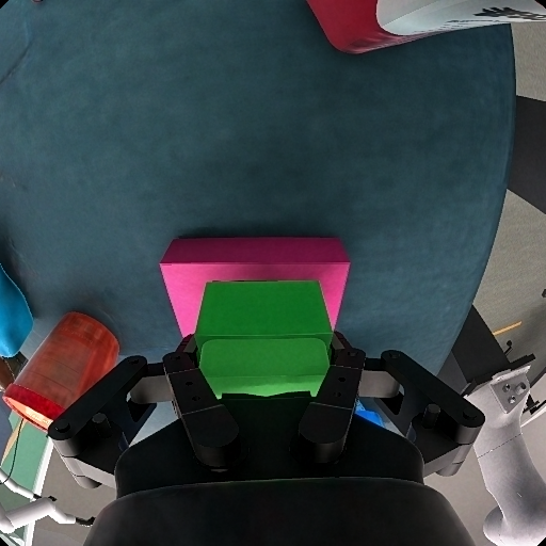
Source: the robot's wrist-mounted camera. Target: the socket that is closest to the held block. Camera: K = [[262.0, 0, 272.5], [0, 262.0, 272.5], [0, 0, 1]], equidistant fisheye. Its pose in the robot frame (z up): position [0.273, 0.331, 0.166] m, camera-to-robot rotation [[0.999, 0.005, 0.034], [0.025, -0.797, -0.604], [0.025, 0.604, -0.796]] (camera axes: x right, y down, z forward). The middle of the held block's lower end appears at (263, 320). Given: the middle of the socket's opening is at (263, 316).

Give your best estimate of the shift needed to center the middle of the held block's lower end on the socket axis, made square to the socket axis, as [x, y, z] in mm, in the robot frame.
[0.1, -21.8, 0.0]
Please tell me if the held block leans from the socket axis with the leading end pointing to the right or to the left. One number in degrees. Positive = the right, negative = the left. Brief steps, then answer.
Leading end at (263, 320)
30 mm back along its center line: (264, 360)
If it were straight, that would be at (263, 360)
The difference has a component of 1.0 px to the right
At about 1.86 px/mm, that's 1.0 / 1.86 = 0.5 mm
Its rear end leans asin(0.5 / 30) = 1° that way, so its leading end points to the left
Answer: -1
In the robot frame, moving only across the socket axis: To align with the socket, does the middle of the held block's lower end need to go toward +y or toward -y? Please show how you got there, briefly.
Move to the right ≈ 0.1 mm, along [1.00, 0.00, 0.00]
Move away from the viewer ≈ 21.8 mm, along [0.00, -1.00, 0.00]
y: 0.1 × 0.0 + 21.8 × -1.0 = -21.8 mm
Answer: -y
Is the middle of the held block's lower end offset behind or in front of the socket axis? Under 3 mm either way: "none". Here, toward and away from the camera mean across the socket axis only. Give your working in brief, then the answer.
Leading end at (263, 320), socket at (263, 316)
Gap along the axis ≈ 24.0 mm
Pushed straight in, it lands at (263, 294)
Its miss has a component of 21.9 px toward the viewer
Scale that way ≈ 1.0 px/mm
Offset = 21.9 / 1.0 = 21.9 mm
Answer: in front
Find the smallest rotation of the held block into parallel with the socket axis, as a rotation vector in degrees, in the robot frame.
[0, -1, 0]
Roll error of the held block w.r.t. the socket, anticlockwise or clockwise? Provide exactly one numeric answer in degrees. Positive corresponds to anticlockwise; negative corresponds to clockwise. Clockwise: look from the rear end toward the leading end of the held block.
0
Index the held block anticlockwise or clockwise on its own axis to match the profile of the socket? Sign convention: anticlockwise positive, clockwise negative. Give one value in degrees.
0
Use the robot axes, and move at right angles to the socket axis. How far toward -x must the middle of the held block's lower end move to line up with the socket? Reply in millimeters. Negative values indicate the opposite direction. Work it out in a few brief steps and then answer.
Move to the right ≈ 0.1 mm, along [1.00, 0.00, 0.00]
Move away from the viewer ≈ 21.8 mm, along [0.00, -1.00, 0.00]
x: 0.1 × 1.0 + 21.8 × 0.0 = 0.1 mm
Answer: -0.1
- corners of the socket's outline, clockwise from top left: (211, 280), (313, 280), (304, 342), (223, 343)
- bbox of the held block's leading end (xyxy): [205, 280, 319, 349]
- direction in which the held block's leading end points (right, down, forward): [-0.04, -0.61, 0.79]
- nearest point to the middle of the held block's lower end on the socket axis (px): (263, 341)
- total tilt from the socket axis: 1°
